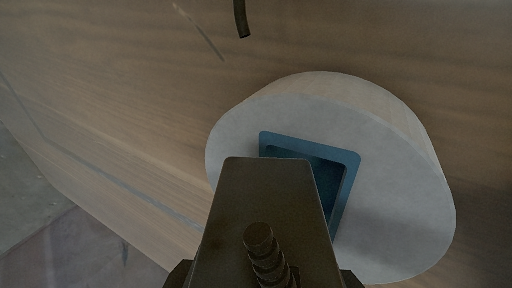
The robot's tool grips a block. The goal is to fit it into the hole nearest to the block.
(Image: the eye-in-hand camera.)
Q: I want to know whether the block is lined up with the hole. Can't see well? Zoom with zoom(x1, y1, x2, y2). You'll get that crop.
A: zoom(160, 18, 430, 288)
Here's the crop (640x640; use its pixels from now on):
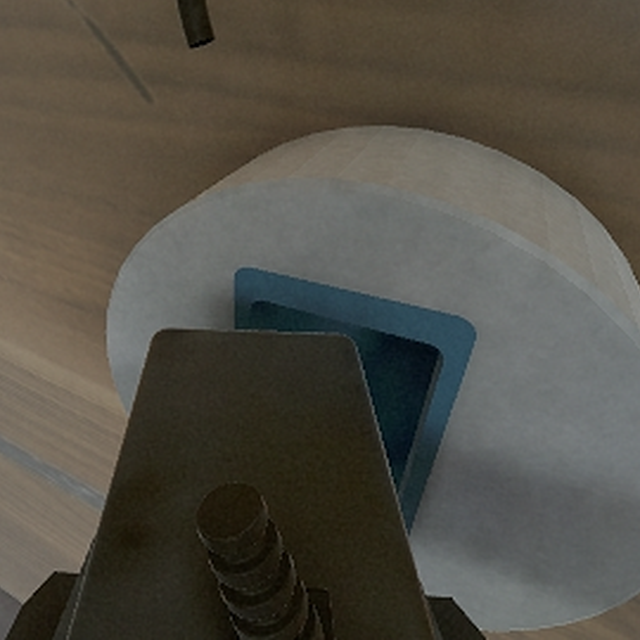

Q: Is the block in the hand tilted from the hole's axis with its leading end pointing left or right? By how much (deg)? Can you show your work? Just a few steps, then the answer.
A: Leading end at [247, 450]
20 mm back along its center line: [245, 568]
If it were straight, that would be at [188, 550]
The difference has a component of 59.1 px right
At about 7.2 px/mm, that's 59.1 / 7.2 = 8.2 mm
Its rear end leans asin(8.2 / 20) = 24° that way, so its leading end points left
So: left, 24°

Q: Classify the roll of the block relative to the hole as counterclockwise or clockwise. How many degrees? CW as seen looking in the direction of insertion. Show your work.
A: Across its leading end, its midline runs from [167, 446] to [329, 453]
Matched to the hole, that would run from [167, 448] to [329, 451]
So it's rolled about 2° clockwise
So: clockwise, 2°

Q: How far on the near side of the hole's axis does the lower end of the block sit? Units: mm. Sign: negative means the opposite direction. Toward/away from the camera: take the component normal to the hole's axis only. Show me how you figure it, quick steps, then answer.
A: Leading end at [247, 450], hole at [322, 447]
Gap along the axis ≈ 9.2 mm
Pushed straight in, it lands at [268, 414]
Its miss has a component of 1.8 px to the near side
Scale that way ≈ 3.42 px/mm
Offset = 1.8 / 3.42 = 0.5 mm
So: 0.5
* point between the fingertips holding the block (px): [247, 626]
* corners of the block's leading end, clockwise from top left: [153, 321], [355, 328], [311, 538], [176, 530]
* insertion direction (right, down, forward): [0.46, -0.49, 0.74]
